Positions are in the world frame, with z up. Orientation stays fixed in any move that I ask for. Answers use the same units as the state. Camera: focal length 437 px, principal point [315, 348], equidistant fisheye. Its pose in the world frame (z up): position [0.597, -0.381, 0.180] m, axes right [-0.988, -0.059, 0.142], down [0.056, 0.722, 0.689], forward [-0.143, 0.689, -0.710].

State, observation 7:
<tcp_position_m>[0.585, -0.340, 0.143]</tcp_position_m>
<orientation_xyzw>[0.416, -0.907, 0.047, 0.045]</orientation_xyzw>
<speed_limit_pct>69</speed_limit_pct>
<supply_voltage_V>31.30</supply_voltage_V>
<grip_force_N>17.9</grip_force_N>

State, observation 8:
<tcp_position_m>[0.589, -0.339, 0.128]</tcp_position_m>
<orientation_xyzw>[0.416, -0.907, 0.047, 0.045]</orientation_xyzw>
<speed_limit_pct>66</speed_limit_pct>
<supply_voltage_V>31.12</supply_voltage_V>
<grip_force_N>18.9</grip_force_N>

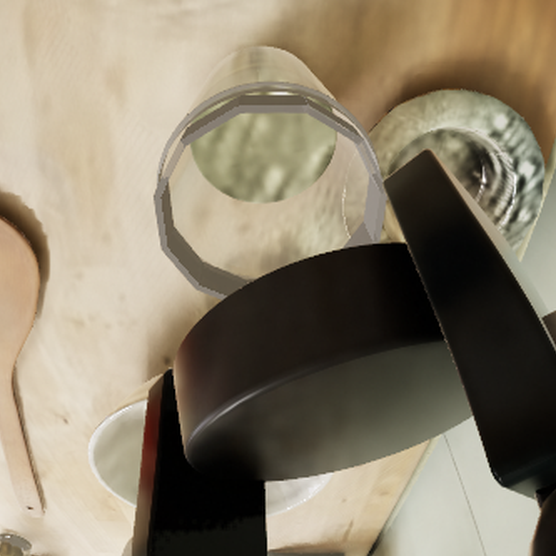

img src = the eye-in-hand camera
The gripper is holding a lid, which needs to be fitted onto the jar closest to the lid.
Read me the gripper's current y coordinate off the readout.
-0.339

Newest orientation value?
[0.416, -0.907, 0.047, 0.045]

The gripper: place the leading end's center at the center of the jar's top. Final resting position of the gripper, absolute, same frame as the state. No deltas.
[0.598, -0.349, 0.102]

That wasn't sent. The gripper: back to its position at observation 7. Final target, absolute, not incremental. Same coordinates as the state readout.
[0.585, -0.340, 0.143]

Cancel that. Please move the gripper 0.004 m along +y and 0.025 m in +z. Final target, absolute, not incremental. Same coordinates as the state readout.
[0.589, -0.335, 0.153]
